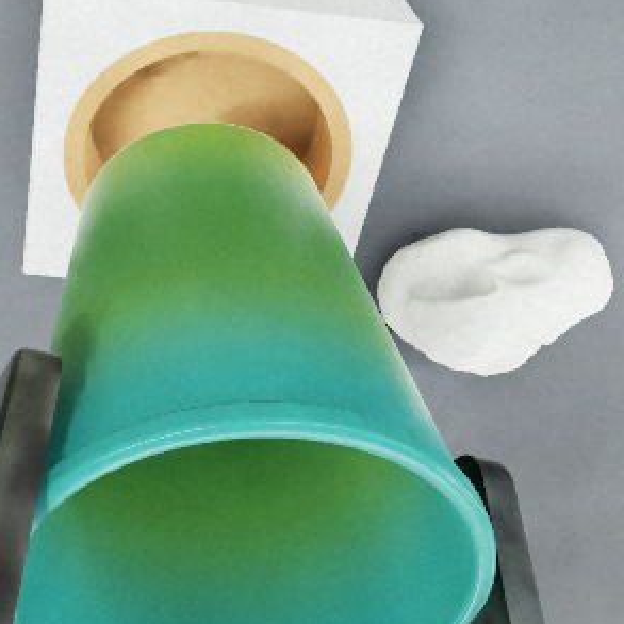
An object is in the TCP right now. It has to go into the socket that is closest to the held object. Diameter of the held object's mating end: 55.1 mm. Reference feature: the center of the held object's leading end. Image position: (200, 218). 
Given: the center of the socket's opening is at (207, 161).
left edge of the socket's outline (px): (84, 171)
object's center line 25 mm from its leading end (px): (210, 303)
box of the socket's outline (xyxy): [84, 50, 332, 257]
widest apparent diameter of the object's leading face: 234 px
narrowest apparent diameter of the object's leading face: 186 px
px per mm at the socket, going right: 4.2
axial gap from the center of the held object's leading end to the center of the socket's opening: 1.9 cm
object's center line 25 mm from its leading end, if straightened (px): (206, 303)
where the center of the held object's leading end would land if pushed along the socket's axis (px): (196, 166)
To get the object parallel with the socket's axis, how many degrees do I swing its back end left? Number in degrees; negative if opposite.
1.4
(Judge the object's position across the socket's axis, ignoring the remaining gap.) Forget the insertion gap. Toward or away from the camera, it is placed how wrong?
Too far away from the camera
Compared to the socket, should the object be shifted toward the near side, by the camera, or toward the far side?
Toward the near side, 1 mm.
